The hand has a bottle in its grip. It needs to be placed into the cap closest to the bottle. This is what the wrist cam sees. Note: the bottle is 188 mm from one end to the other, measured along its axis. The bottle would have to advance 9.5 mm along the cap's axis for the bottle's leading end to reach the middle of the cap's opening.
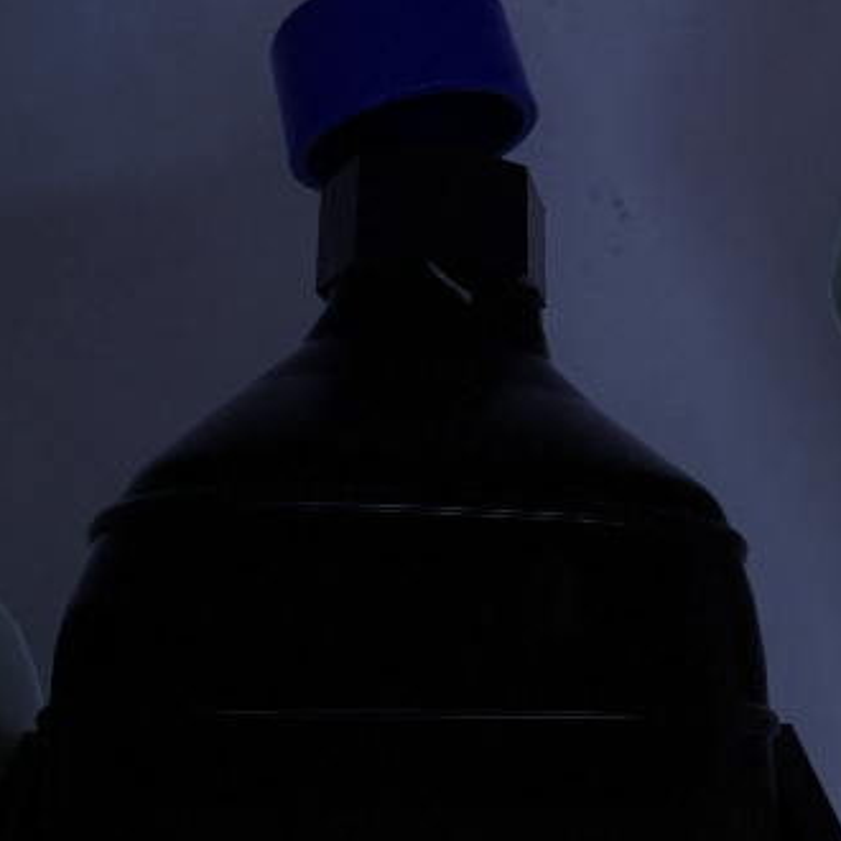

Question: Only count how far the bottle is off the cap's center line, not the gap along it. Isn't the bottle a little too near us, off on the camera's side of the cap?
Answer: Yes
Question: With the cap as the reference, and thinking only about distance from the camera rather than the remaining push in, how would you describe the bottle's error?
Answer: Closer to the camera than the target
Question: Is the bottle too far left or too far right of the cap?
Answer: right
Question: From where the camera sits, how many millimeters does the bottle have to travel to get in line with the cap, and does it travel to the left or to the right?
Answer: 0.6 mm, to the left
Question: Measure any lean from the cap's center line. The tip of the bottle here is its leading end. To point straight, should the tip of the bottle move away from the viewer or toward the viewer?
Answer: toward
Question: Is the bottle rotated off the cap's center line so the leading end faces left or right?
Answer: Right
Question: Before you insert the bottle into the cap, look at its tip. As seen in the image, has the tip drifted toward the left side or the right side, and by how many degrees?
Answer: The right side, 15 degrees
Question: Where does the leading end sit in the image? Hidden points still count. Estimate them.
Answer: [434, 197]
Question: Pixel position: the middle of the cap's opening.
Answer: [415, 145]
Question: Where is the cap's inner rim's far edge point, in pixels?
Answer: [426, 183]
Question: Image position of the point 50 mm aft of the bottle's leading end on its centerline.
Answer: [424, 608]
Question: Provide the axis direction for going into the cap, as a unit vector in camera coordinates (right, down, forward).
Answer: [-0.26, -0.94, 0.20]
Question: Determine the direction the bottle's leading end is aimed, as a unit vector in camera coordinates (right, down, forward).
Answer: [-0.01, -0.94, 0.35]
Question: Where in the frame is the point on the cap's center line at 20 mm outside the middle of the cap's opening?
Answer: [454, 290]
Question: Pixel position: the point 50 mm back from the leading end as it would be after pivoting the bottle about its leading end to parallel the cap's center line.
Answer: [540, 598]
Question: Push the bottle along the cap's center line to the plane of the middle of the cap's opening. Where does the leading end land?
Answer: [416, 126]
